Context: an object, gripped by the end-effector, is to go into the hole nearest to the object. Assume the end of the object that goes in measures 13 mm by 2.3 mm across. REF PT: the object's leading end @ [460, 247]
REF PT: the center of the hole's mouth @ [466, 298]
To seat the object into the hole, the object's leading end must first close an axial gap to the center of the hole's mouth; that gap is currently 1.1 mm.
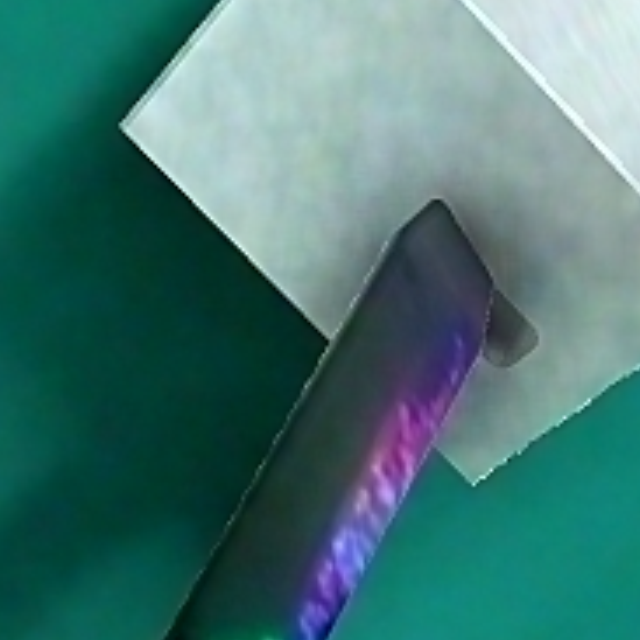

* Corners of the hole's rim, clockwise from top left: [388, 258], [430, 219], [546, 340], [500, 374]

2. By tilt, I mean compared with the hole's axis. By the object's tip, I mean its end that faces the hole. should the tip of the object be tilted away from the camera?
yes

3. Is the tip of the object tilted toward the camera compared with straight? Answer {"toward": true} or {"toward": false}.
{"toward": true}
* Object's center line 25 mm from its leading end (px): [373, 406]

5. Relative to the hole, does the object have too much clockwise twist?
Yes.

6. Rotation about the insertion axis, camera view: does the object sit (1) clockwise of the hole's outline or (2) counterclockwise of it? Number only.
1
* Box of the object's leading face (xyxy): [423, 195, 496, 298]

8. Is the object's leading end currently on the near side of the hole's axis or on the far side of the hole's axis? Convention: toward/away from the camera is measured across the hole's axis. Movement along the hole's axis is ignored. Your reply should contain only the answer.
Near side

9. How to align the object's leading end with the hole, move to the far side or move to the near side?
Far side

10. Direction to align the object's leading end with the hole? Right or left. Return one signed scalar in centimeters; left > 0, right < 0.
-0.3

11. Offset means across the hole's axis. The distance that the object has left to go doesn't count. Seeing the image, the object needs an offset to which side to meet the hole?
The right
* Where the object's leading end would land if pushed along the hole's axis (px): [463, 242]
